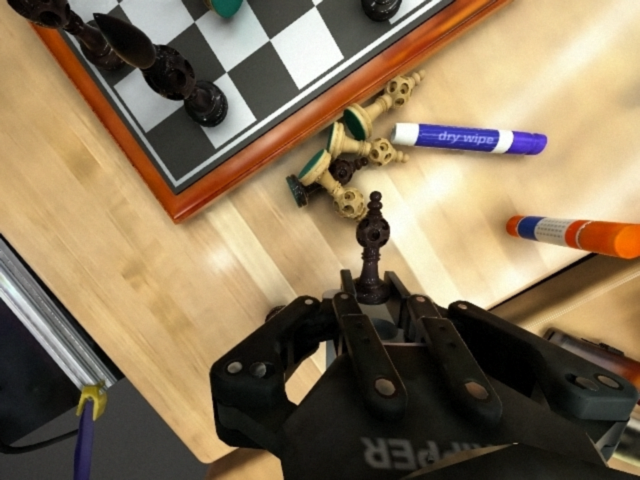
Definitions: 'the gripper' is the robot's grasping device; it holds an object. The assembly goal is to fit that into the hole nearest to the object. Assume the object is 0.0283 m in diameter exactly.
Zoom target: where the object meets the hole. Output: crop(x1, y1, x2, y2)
crop(280, 160, 520, 400)
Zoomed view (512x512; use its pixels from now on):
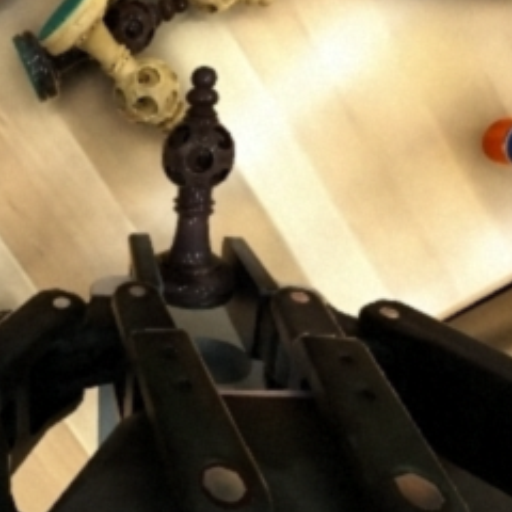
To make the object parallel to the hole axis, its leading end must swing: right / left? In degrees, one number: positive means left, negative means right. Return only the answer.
-0.9
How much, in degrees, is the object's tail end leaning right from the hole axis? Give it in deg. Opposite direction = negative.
0.9
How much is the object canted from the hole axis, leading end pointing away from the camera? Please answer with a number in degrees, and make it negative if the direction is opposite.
2.5
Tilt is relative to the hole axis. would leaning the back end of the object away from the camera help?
yes
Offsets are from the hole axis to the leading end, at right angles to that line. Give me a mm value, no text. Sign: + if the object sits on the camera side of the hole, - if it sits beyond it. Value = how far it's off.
6.6
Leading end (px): x=188, y=289
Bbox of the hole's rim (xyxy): [162, 337, 252, 384]
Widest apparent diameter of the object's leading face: 91 px
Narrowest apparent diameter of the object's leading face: 39 px
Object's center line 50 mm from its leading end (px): x=197, y=132
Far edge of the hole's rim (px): x=206, y=337
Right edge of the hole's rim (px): x=253, y=364
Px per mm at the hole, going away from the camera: 1.6
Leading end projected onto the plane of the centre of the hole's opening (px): x=185, y=366
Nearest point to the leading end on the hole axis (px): x=210, y=283
